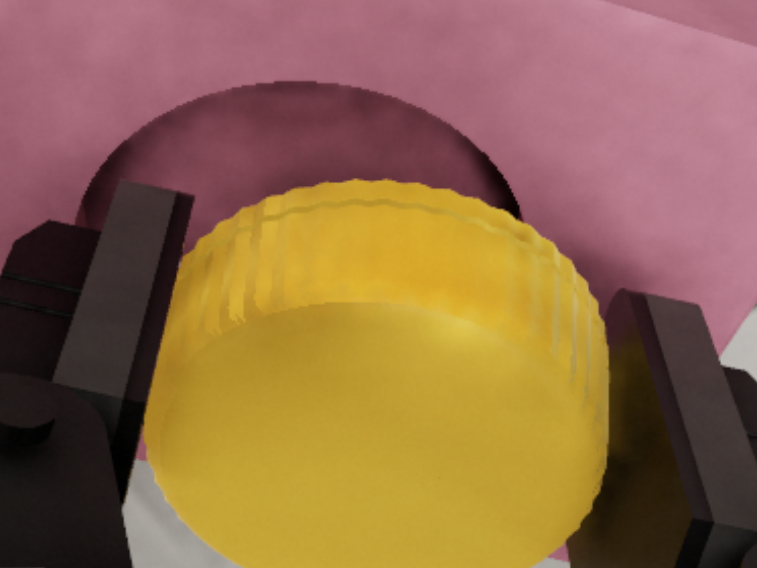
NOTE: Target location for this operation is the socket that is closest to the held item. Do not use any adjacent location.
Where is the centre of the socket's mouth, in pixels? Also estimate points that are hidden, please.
[299, 263]
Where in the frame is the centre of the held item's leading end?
[380, 349]
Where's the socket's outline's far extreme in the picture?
[302, 421]
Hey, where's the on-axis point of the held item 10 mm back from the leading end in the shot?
[374, 434]
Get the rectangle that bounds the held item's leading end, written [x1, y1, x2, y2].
[158, 177, 607, 497]
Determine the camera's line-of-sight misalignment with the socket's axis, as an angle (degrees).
42.3 deg
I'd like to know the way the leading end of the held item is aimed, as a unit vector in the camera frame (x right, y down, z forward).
[0.08, -0.61, 0.79]
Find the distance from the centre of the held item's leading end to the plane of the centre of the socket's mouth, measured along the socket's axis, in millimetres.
11 mm
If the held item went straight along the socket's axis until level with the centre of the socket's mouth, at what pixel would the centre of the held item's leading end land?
[378, 266]
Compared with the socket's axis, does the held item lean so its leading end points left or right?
right
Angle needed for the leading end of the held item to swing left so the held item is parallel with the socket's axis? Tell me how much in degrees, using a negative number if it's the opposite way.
4.1
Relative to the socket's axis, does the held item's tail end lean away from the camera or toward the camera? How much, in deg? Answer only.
away, 0.5 deg
